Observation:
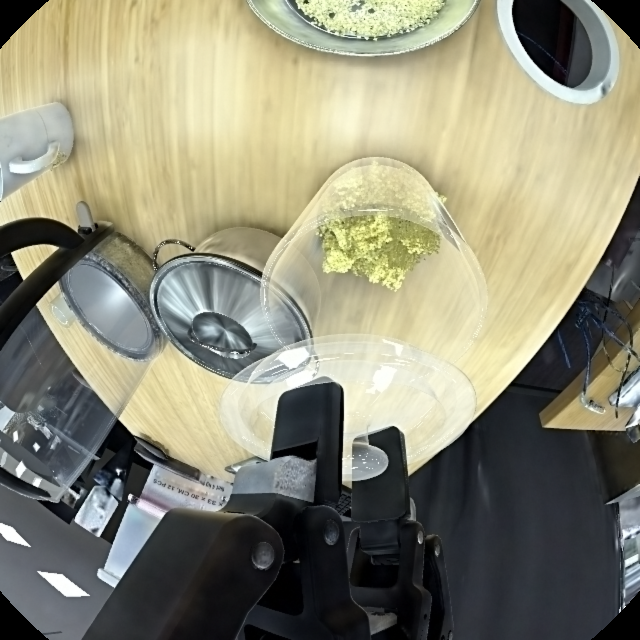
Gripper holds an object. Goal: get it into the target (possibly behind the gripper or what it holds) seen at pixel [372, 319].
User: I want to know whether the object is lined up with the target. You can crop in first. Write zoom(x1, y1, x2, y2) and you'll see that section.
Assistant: zoom(240, 120, 620, 500)
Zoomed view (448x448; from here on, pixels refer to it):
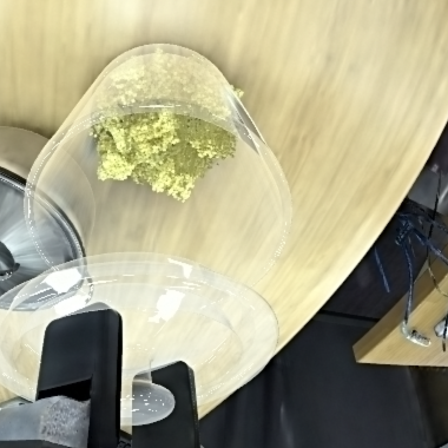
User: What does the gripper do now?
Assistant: Swing the object's tail end 8.5° left, pivoting on its leading end. Shift the object 5.8 mm right and 23.6 mm to the near side. Then guide it straight in.
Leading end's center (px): [126, 330]
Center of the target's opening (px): [156, 235]
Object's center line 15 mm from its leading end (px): [127, 372]
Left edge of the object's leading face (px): [13, 327]
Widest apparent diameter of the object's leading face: 231 px
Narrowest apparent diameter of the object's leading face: 128 px
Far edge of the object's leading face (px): [122, 377]
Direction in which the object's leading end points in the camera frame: [0.03, -0.67, 0.74]
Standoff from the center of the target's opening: 20.8 mm
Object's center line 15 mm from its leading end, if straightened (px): [120, 372]
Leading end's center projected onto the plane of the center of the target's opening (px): [133, 282]
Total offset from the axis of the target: 24.3 mm
